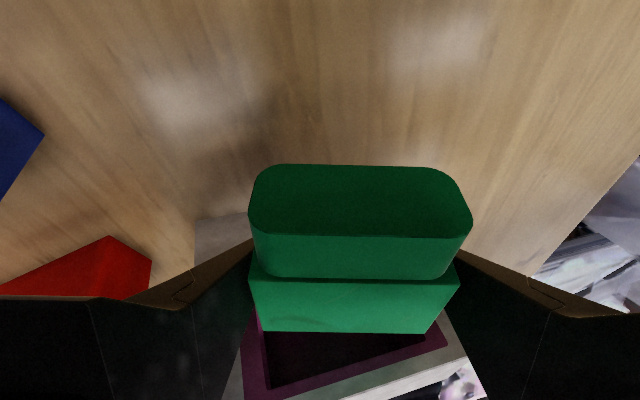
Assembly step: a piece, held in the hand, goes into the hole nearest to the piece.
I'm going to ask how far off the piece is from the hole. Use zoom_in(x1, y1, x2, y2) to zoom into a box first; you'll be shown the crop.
zoom_in(190, 120, 470, 400)
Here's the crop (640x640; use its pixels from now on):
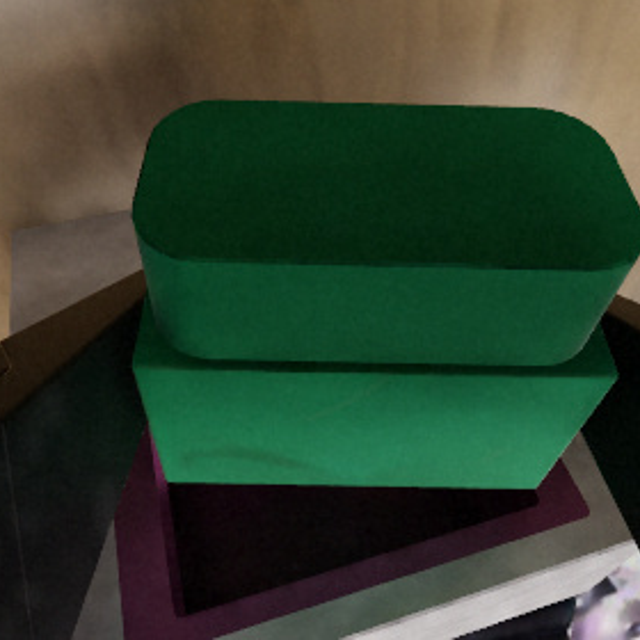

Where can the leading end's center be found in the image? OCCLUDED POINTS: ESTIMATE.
(348, 398)

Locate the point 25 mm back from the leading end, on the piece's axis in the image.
(360, 323)

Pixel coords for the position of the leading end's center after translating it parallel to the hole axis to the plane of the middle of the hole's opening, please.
(343, 424)

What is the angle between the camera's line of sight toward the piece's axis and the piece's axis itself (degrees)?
27

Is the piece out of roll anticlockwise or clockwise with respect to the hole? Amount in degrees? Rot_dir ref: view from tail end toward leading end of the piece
16 deg clockwise

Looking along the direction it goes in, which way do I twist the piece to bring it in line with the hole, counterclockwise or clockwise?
Twist it 16° counterclockwise.

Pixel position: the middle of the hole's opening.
(337, 459)

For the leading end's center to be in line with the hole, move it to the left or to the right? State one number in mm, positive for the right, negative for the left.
0

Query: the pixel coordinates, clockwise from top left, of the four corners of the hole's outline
(147, 418), (457, 341), (541, 504), (174, 620)

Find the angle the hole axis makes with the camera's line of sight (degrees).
23

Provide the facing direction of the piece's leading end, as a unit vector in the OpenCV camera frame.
[-0.02, 0.71, 0.71]

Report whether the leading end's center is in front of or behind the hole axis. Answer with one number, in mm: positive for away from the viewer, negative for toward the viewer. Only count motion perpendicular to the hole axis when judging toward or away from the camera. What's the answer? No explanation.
7

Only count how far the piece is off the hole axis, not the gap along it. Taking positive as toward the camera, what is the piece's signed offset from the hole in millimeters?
-7 mm

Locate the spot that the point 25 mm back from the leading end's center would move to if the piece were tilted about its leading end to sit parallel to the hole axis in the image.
(360, 324)

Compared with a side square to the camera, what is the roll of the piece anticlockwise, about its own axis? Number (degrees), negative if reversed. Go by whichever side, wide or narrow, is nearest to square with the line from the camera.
11

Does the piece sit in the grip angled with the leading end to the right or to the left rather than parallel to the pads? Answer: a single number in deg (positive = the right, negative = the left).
0

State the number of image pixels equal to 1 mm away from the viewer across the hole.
5.3

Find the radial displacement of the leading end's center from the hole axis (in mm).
7
